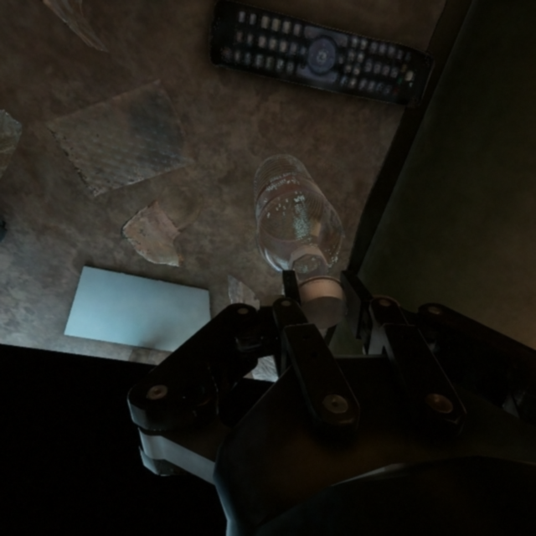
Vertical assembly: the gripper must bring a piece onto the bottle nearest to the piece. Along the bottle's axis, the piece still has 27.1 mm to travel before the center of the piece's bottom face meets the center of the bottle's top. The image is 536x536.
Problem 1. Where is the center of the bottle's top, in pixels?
x=308, y=269
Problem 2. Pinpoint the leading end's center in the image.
x=317, y=295
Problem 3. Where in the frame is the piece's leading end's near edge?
x=312, y=276
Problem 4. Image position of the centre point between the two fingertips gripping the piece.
x=316, y=286
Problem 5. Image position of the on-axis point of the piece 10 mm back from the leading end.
x=321, y=308
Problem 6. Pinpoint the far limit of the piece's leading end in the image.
x=323, y=312
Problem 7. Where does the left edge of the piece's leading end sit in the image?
x=292, y=302
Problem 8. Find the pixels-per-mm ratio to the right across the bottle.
1.6
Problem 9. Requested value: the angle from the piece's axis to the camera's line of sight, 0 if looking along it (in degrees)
47°
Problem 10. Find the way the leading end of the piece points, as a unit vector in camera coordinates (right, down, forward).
[-0.07, -0.64, 0.76]
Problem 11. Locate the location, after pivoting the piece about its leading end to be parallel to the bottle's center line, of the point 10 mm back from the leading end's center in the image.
x=321, y=306
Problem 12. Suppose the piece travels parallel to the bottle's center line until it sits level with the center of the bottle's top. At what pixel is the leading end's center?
x=309, y=269
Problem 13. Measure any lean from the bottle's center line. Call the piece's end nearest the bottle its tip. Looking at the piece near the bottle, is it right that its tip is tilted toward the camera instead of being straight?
Yes
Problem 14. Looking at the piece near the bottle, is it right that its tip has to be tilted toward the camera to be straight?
No
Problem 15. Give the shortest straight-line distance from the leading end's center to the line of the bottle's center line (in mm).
1 mm
